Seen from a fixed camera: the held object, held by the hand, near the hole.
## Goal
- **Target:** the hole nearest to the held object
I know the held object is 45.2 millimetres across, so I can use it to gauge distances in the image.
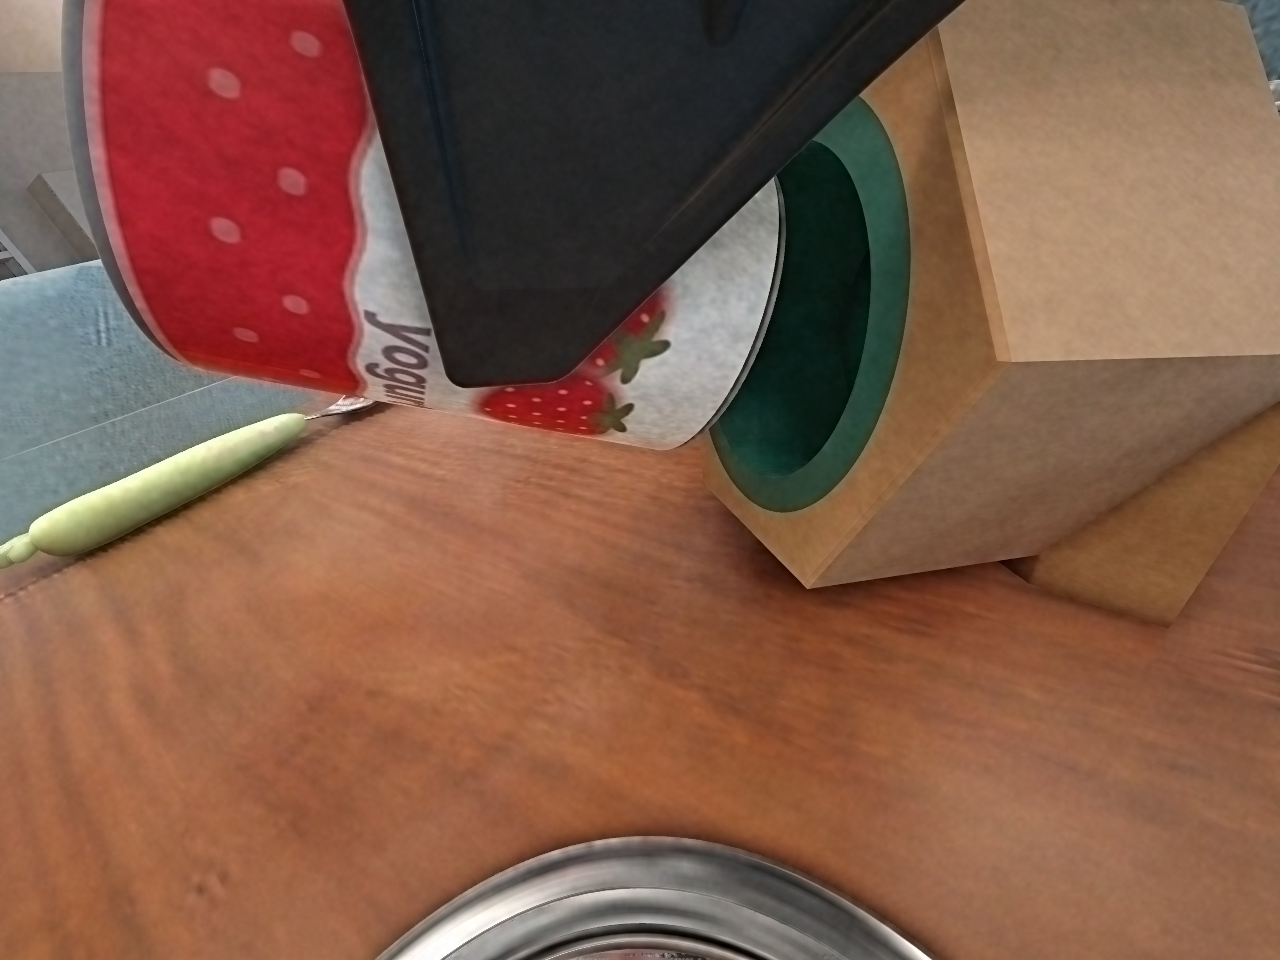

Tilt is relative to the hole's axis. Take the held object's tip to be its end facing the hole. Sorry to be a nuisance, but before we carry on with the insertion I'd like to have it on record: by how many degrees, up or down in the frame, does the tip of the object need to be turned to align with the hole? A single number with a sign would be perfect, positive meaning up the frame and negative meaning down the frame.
+15°
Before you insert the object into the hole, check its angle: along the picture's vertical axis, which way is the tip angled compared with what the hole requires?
Down
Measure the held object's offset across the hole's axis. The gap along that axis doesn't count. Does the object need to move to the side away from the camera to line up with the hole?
No
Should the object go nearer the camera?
Yes
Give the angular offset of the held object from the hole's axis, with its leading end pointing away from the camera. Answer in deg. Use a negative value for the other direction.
7
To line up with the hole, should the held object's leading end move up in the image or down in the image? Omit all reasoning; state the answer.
Down
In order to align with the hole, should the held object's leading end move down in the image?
Yes
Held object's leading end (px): (691, 313)
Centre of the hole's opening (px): (763, 325)
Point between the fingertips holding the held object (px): (507, 295)
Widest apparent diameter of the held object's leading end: 306 px
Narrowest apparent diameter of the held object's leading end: 126 px
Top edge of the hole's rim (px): (777, 147)
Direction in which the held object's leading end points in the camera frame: [0.91, 0.13, 0.40]
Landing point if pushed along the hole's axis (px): (752, 313)
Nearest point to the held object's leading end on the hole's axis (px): (699, 326)
